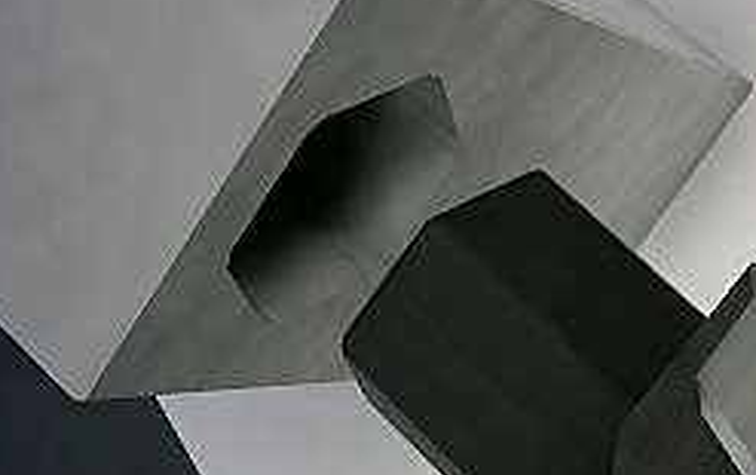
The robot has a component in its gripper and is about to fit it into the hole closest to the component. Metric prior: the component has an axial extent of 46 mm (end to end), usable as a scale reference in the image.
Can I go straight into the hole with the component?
Yes. It's lined up and straight, so push it straight in.
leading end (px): (447, 280)
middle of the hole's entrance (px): (351, 202)
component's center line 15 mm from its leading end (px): (587, 414)
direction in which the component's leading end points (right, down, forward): [-0.71, -0.65, 0.28]
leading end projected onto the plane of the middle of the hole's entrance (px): (355, 199)
